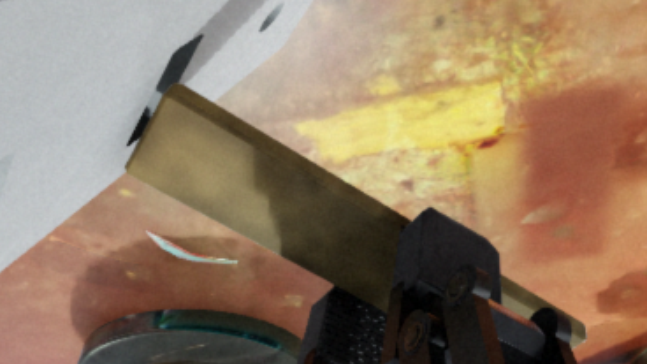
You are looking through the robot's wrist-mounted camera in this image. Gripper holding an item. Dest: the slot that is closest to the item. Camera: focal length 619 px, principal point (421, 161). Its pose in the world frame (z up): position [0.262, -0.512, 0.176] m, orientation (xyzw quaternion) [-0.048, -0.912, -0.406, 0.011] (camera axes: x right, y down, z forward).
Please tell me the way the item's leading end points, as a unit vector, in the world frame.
[0.75, -0.62, -0.23]
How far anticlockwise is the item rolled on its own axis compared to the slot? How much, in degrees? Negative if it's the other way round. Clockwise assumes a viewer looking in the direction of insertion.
-3
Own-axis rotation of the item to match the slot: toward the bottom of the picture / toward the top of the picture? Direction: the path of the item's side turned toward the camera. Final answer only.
Down
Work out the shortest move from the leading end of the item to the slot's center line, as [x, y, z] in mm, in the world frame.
[-3.6, 0.4, -6.5]
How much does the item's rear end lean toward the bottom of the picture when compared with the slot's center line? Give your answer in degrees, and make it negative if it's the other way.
-8
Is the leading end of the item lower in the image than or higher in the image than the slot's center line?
Lower
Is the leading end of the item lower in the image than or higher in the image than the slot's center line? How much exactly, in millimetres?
Lower, 6.6 mm
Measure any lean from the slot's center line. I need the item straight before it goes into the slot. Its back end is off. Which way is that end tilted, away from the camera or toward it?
Away from the camera.
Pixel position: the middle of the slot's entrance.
(163, 92)
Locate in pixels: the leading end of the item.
(146, 127)
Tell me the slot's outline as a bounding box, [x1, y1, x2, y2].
[124, 31, 205, 149]
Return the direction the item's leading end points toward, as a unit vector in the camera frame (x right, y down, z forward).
[-0.81, -0.51, -0.30]
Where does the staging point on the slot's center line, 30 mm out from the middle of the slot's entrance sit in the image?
(293, 194)
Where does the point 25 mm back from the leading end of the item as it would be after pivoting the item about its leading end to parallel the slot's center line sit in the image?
(260, 214)
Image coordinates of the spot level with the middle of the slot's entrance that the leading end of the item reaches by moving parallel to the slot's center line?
(134, 117)
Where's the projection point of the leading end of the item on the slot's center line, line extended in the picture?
(175, 101)
